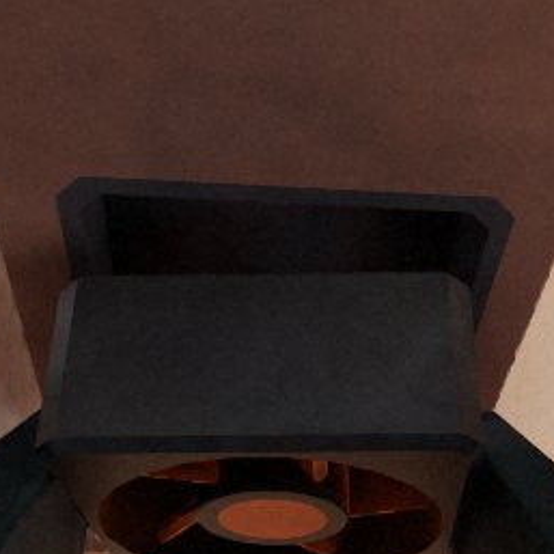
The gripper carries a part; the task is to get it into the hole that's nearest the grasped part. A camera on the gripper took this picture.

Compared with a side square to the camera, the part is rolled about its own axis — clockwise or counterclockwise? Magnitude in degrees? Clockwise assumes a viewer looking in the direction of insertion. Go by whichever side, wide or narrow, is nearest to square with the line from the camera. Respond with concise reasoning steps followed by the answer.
Across its leading end, its midline runs from (103, 372) to (452, 368)
Square to the camera, that would run from (100, 365) to (450, 375)
So it's rolled about 5° counterclockwise
Answer: counterclockwise, 5°

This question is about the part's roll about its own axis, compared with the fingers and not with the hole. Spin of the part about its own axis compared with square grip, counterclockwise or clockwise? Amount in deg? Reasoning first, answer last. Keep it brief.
Across its leading end, its midline runs from (103, 372) to (452, 368)
Square in the fingers, that would run from (99, 362) to (449, 378)
So it's rolled about 7° counterclockwise
Answer: counterclockwise, 7°

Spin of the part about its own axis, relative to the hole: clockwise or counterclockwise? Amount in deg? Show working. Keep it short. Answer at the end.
Across its leading end, its midline runs from (103, 372) to (452, 368)
Matched to the hole, that would run from (99, 362) to (449, 378)
So it's rolled about 6° counterclockwise
Answer: counterclockwise, 6°

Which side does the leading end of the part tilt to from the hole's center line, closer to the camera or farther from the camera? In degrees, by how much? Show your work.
Leading end at (276, 370)
20 mm back along its center line: (272, 528)
If it were straight, that would be at (274, 519)
The difference has a component of 10.1 px farther from the camera
At about 4.26 px/mm, that's 10.1 / 4.26 = 2.4 mm
Its rear end leans asin(2.4 / 20) = 7° that way, so its leading end points closer to the camera
Answer: closer, 7°
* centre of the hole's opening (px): (279, 334)
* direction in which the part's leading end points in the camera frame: [0.00, -0.88, 0.48]
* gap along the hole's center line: 5.1 mm
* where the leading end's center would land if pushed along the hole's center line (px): (277, 337)
